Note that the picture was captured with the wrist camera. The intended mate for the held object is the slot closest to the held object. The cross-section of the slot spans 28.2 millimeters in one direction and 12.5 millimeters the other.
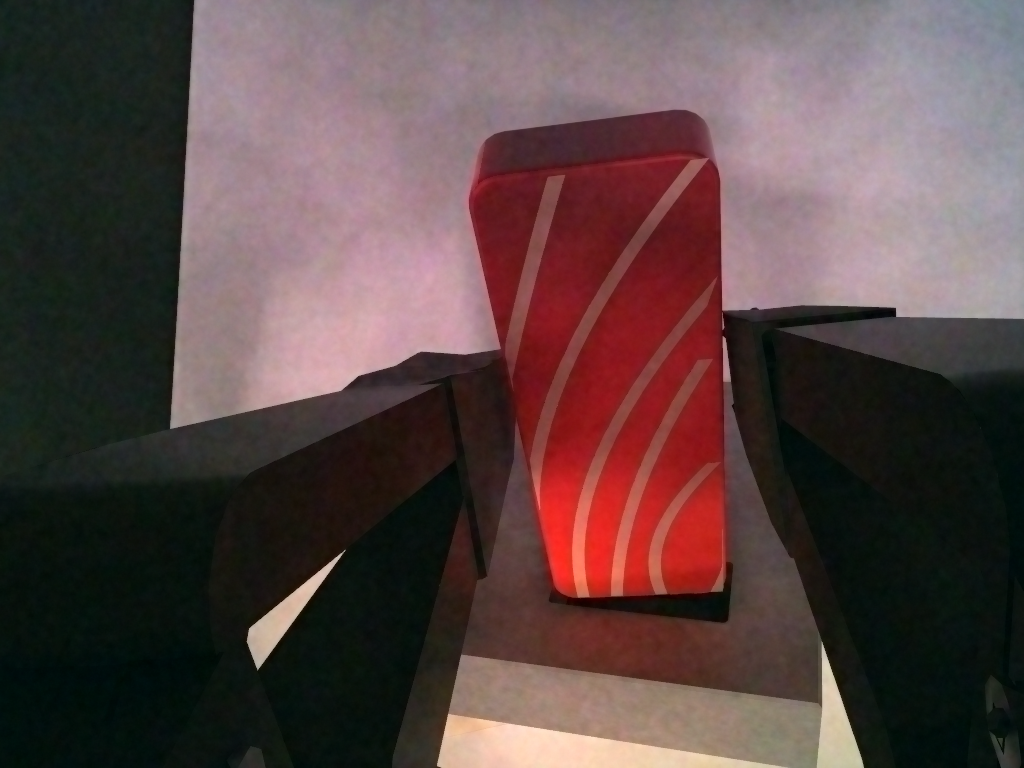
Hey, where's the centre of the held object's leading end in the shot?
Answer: (640, 569)

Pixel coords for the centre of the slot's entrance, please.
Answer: (641, 582)

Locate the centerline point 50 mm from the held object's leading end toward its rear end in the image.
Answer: (611, 325)

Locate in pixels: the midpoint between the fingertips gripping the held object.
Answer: (616, 359)

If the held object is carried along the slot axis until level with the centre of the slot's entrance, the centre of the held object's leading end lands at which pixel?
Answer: (640, 579)

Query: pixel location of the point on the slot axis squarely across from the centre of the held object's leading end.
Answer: (640, 571)

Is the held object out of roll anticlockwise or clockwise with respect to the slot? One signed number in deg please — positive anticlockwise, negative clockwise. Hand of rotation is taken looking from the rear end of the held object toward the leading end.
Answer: 10

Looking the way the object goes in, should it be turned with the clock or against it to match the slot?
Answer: With it

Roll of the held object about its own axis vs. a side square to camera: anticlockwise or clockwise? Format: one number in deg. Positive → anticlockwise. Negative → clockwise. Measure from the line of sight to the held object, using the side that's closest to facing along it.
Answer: -3

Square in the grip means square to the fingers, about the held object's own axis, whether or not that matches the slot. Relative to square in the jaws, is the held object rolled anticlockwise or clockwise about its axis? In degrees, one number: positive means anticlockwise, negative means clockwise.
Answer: -1

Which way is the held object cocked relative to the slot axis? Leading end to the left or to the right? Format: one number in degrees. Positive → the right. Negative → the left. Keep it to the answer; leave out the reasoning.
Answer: 1

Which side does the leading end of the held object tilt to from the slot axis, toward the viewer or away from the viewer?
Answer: away

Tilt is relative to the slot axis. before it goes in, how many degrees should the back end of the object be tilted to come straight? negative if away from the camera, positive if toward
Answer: -6°

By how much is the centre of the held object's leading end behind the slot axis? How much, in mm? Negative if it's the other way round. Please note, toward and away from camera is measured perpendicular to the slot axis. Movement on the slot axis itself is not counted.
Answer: 0.5

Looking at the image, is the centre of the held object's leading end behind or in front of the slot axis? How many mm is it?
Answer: behind, 0.5 mm

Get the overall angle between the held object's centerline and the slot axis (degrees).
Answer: 7 deg
